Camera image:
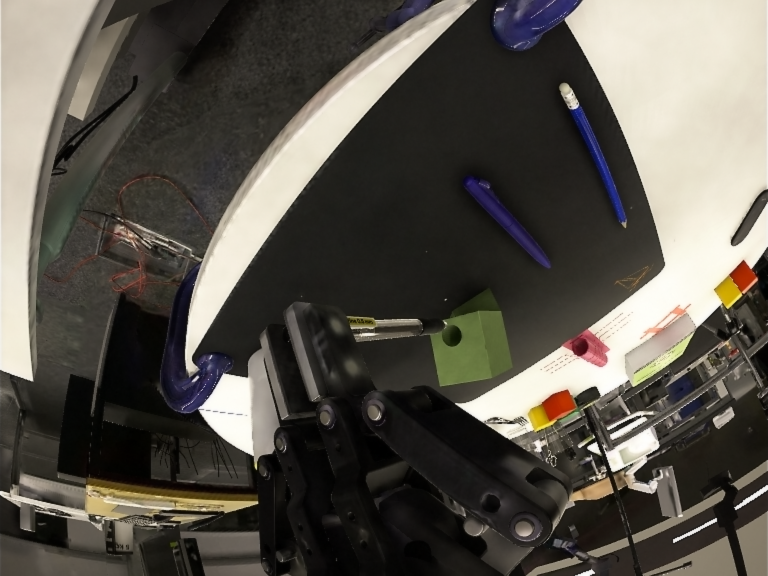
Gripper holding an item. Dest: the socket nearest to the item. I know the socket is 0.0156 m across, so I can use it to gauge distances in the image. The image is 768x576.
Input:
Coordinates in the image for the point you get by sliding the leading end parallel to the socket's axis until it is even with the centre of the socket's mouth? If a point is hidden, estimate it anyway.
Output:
(453, 324)
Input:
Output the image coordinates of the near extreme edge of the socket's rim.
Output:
(461, 334)
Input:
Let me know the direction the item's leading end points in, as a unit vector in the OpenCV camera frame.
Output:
[0.58, 0.06, 0.82]
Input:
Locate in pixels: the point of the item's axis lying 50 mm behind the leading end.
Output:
(406, 327)
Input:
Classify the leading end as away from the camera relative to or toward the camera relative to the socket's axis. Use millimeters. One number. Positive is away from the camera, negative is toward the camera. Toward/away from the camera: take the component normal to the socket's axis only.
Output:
-2.2
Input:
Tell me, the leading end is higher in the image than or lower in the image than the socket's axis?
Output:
Higher
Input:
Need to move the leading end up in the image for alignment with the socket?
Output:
No
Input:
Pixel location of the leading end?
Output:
(445, 325)
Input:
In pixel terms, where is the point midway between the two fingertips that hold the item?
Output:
(295, 318)
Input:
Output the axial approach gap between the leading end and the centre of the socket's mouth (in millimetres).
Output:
13.6 mm
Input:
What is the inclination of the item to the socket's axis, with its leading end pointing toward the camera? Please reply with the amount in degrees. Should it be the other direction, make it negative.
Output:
-1
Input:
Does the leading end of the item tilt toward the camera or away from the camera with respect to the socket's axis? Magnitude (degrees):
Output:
Away, 1°
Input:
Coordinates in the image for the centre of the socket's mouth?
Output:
(451, 335)
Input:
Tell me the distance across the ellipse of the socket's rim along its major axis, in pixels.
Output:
22 px
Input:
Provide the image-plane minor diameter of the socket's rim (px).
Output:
20 px
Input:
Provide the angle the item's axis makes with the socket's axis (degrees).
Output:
1°
